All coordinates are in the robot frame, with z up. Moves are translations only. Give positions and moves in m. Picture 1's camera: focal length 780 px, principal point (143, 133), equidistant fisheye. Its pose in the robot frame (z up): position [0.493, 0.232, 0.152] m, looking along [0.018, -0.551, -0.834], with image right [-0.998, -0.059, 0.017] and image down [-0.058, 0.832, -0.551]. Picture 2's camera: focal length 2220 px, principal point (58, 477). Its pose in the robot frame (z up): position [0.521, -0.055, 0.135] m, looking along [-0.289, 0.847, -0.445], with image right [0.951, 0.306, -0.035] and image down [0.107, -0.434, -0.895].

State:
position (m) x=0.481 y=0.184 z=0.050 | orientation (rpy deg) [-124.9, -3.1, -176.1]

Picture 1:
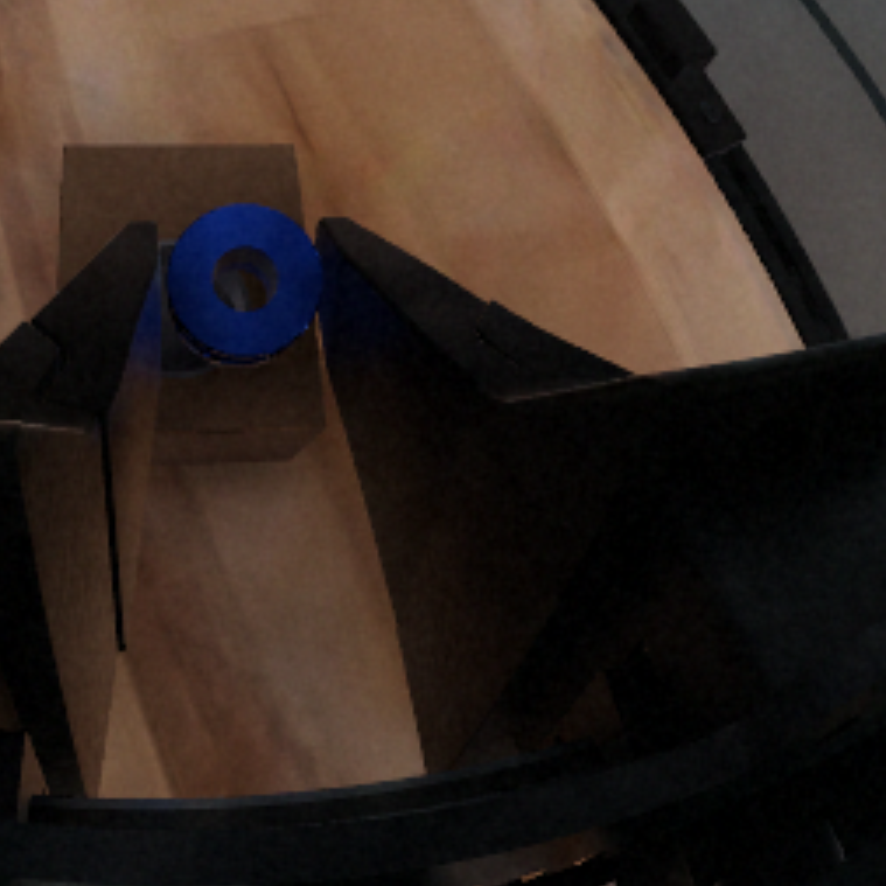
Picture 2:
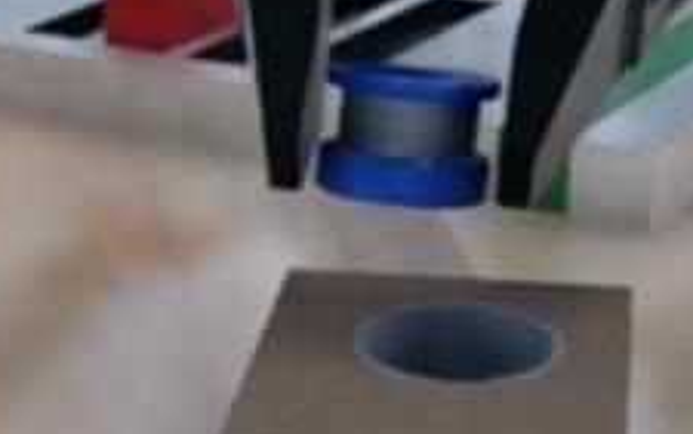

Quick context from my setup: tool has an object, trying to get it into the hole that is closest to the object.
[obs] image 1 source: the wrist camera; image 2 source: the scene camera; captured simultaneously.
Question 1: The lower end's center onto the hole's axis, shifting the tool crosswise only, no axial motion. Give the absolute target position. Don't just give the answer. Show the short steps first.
Now at x=0.481 y=0.184 z=0.050
Move by x=0.008 y=-0.005 z=0.000
x: 0.481 + 0.008 = 0.489
y: 0.184 - 0.005 = 0.179
z: 0.050 + 0.000 = 0.050
So: x=0.489 y=0.179 z=0.050
